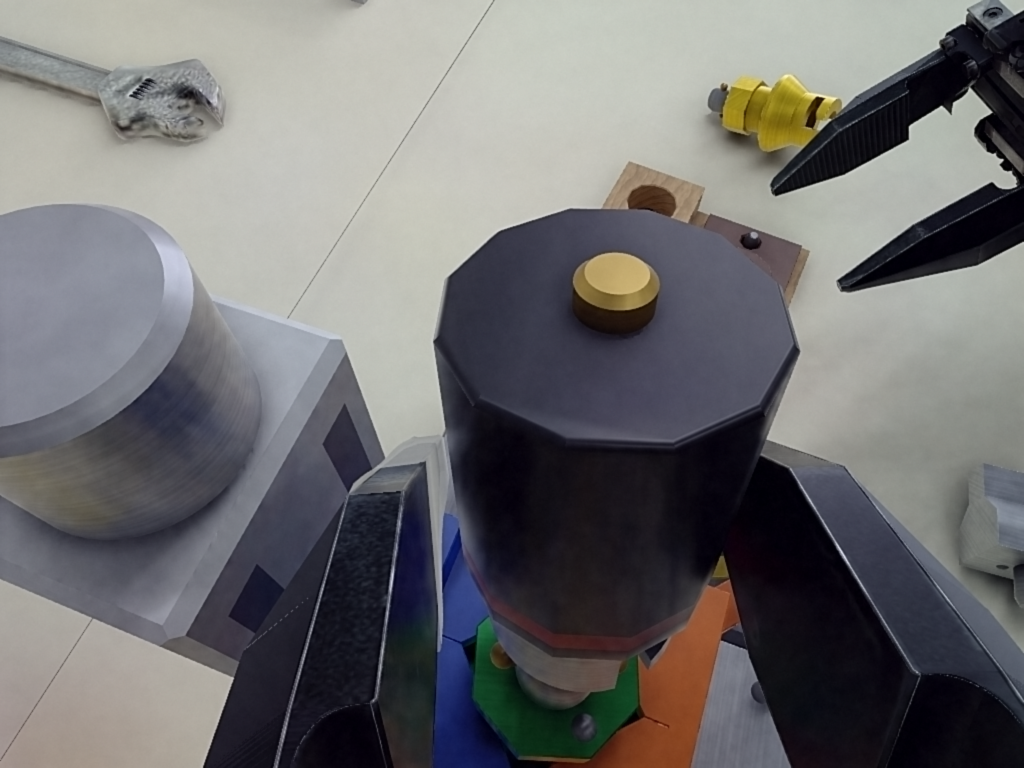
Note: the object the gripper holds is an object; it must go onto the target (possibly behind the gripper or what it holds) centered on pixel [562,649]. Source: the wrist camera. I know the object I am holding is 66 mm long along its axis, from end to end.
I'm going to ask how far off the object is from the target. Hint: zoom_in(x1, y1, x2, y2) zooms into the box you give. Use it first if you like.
zoom_in(450, 440, 760, 750)
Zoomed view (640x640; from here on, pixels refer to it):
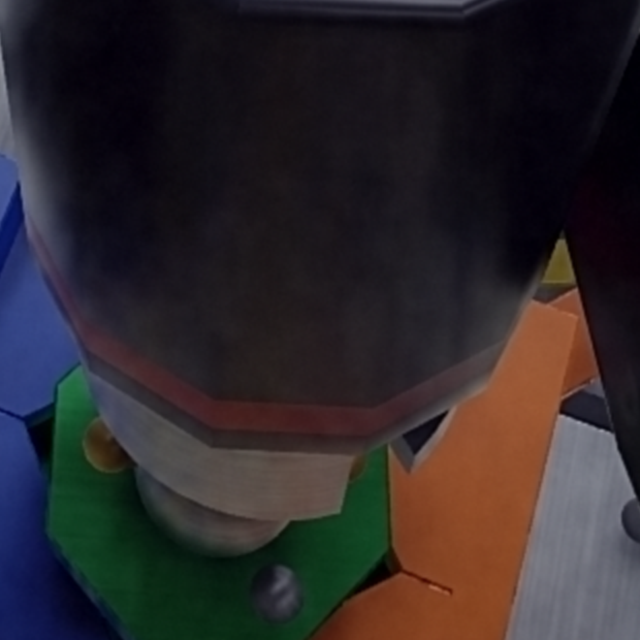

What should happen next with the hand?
Swing the object's top 12° down in the image, pivoting on its bottom. Shift the object 2.8 mm left and 6.9 mm down in the image. Then push it straight on.

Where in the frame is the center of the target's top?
(231, 431)

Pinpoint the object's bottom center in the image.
(270, 323)

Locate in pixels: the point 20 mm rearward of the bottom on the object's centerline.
(285, 189)

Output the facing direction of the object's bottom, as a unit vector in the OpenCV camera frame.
[0.02, 0.67, 0.74]

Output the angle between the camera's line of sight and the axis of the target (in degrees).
10

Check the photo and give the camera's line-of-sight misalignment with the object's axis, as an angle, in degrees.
26

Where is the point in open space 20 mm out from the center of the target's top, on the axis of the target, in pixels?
(250, 379)

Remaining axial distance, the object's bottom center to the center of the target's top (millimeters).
Unclear when looking along the axis: about 0 to 13 mm. A side view would settle it.

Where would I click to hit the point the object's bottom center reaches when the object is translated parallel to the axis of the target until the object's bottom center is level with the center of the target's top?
(263, 342)

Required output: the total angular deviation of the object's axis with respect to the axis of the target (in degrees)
13

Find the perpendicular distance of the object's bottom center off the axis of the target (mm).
7.5
